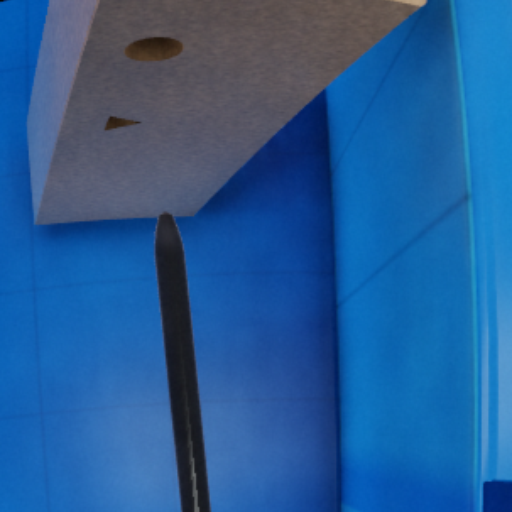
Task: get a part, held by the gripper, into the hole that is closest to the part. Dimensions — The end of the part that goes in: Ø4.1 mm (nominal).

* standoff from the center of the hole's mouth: 27.3 mm
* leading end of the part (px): (165, 213)
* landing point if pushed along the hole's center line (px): (150, 49)
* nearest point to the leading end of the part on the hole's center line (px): (169, 212)
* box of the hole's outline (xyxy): [124, 37, 183, 61]
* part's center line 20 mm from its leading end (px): (179, 345)
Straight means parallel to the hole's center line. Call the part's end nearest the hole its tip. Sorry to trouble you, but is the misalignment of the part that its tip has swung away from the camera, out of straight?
Yes
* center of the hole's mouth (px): (154, 49)
